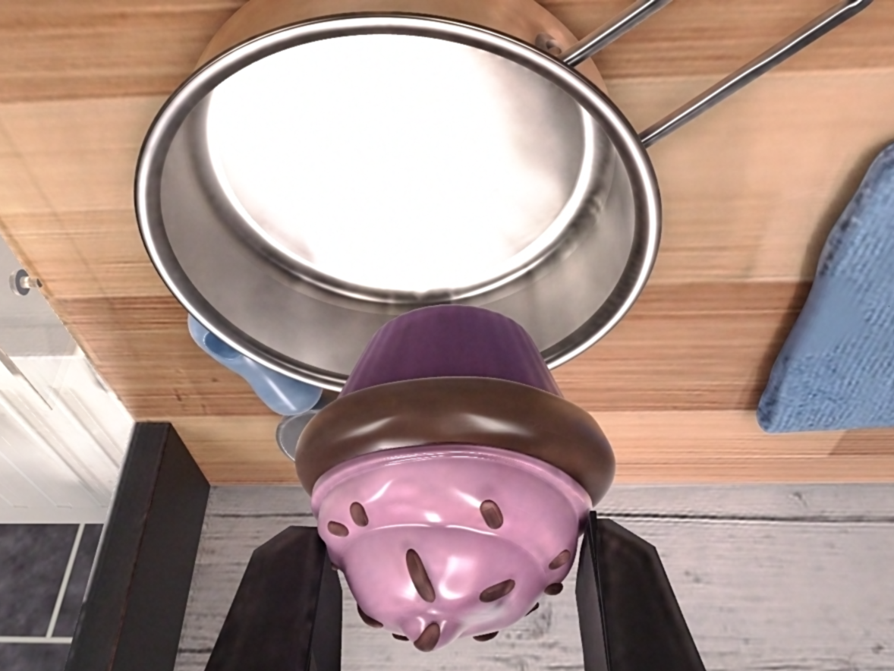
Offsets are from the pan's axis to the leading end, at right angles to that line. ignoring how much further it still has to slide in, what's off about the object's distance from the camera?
it's too far
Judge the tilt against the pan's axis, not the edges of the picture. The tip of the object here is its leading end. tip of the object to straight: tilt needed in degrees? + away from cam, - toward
+3°
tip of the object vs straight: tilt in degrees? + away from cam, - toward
-3°
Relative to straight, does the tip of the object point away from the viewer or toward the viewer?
toward
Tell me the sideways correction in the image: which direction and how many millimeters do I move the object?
Left, 11.6 mm
